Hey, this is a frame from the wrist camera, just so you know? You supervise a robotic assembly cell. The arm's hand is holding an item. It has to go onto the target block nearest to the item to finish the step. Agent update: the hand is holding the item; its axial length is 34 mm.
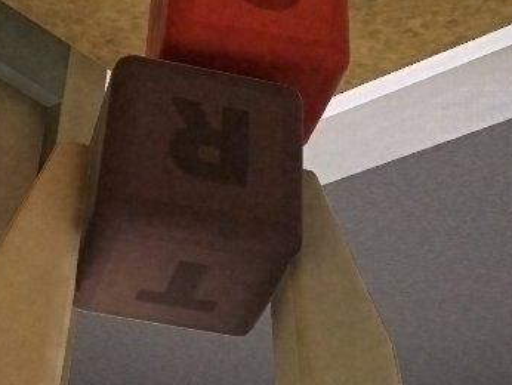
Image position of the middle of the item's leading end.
x=191, y=118

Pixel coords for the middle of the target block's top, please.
x=240, y=103

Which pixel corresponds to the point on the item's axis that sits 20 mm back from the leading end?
x=184, y=210

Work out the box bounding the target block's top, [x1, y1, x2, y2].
[142, 41, 348, 157]

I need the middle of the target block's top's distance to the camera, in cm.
22.1 cm

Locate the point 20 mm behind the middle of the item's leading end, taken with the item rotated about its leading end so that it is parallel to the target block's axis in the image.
x=185, y=215

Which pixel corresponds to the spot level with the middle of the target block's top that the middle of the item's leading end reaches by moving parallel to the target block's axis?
x=192, y=99

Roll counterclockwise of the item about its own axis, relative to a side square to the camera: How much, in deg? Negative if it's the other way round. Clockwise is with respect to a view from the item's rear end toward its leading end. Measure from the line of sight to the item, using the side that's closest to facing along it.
-10.9

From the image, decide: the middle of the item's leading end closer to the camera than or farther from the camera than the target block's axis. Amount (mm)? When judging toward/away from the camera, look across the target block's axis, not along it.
0.4 mm closer

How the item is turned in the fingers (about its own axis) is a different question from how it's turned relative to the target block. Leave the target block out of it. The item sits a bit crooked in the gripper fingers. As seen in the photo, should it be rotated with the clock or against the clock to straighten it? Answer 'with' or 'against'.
against

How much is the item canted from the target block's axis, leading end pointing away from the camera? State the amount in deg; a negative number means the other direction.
5.0
